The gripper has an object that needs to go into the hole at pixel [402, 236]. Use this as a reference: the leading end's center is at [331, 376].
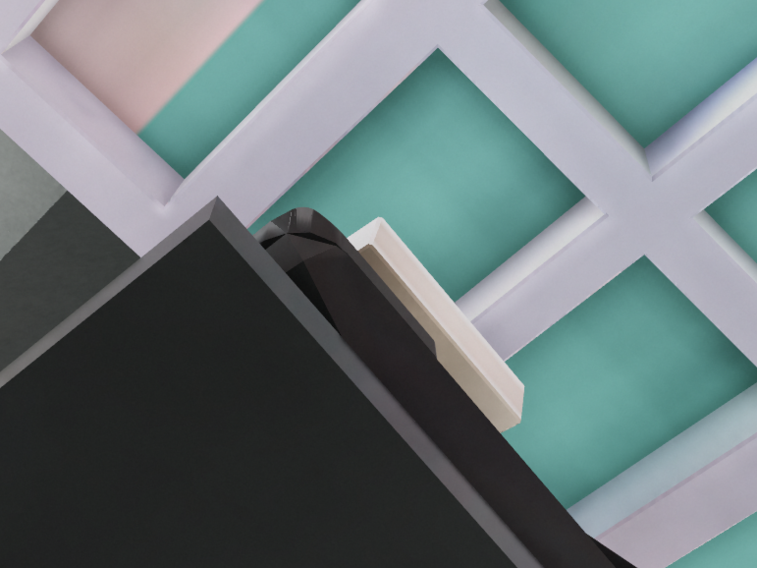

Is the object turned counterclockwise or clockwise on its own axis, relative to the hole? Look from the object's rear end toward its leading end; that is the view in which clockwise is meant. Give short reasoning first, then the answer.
Across its leading end, its midline runs from [259, 296] to [400, 454]
Matched to the hole, that would run from [250, 302] to [409, 449]
So it's rolled about 6° clockwise
Answer: Clockwise

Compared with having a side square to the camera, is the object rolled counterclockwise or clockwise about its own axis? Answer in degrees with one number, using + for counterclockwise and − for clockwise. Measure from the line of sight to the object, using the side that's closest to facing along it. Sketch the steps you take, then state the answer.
Across its leading end, its midline runs from [259, 296] to [400, 454]
Square to the camera, that would run from [227, 338] to [436, 416]
So it's rolled about 33° clockwise
Answer: -33

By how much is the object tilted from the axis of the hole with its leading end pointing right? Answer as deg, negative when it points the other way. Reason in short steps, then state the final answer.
Leading end at [331, 376]
10 mm back along its center line: [318, 411]
If it were straight, that would be at [321, 408]
The difference has a component of 2.5 px left
At about 6.23 px/mm, that's 2.5 / 6.23 = 0.4 mm
Its rear end leans asin(0.4 / 10) = 2° that way, so its leading end points right
Answer: 2

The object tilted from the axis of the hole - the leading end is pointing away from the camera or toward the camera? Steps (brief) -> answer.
If it were straight, the object would be seen about 32° from end-on
It's seen about 36° from end-on
Its rear end leans 36 - 32 = 4° away from the camera, so its leading end points toward the camera
Answer: Toward

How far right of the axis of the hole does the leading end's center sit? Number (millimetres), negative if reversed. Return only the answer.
-5.7

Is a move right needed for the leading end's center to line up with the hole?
Yes

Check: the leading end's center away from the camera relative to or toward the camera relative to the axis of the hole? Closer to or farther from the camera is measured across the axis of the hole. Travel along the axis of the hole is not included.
Away

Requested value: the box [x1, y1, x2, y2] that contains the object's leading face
[152, 214, 526, 514]

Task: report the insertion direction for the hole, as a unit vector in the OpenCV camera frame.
[0.20, -0.41, 0.89]

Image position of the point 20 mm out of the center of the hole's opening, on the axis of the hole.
[391, 286]

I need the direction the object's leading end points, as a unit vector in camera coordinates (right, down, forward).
[0.25, -0.46, 0.86]

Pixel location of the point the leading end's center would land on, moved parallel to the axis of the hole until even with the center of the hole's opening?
[348, 318]
